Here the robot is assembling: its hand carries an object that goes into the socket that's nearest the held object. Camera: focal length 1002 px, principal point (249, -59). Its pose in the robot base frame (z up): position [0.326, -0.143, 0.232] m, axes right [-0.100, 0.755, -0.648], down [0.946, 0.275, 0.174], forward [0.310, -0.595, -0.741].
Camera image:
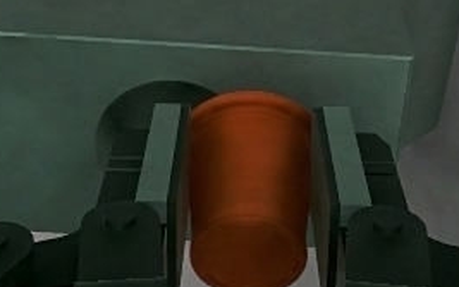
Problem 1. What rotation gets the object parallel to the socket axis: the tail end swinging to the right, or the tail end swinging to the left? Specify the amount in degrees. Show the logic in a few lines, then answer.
Leading end at (250, 146)
20 mm back along its center line: (249, 222)
If it were straight, that would be at (250, 210)
The difference has a component of 0.0 px to the right
At about 5.32 px/mm, that's 0.0 / 5.32 = 0.0 mm
Its tail end leans asin(0.0 / 20) = 0° that way
=> 0 deg

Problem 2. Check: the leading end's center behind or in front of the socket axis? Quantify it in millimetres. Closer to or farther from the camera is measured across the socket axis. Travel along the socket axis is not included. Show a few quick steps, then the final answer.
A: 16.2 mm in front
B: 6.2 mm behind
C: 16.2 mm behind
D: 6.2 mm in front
Leading end at (250, 146), socket at (171, 146)
Gap along the axis ≈ 7.0 mm
Pushed straight in, it lands at (250, 126)
Its miss has a component of 24.2 px toward the viewer
Scale that way ≈ 3.91 px/mm
Offset = 24.2 / 3.91 = 6.2 mm
=> D

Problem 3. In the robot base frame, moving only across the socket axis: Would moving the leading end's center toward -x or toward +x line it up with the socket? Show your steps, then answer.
Move to the right ≈ -16.4 mm, along [-0.03, 0.76, -0.65]
Move away from the viewer ≈ 6.2 mm, along [0.99, -0.05, -0.10]
x: -16.4 × -0.03 + 6.2 × 0.99 = 6.6 mm
=> +x

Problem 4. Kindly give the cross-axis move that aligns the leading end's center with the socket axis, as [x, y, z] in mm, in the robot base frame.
[6.6, -12.7, 10.1]

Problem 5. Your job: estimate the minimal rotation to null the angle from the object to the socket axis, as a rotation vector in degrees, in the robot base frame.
[0, -6, 6]

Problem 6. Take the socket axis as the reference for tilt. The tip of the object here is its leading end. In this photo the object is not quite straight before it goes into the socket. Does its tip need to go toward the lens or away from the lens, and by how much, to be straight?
Away from the lens, 9°

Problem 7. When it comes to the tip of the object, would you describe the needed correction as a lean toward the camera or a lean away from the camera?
Away
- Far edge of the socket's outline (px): (168, 208)
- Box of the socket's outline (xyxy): [94, 80, 248, 208]
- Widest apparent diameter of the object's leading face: 151 px
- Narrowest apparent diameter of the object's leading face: 110 px
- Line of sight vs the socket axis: 36 deg
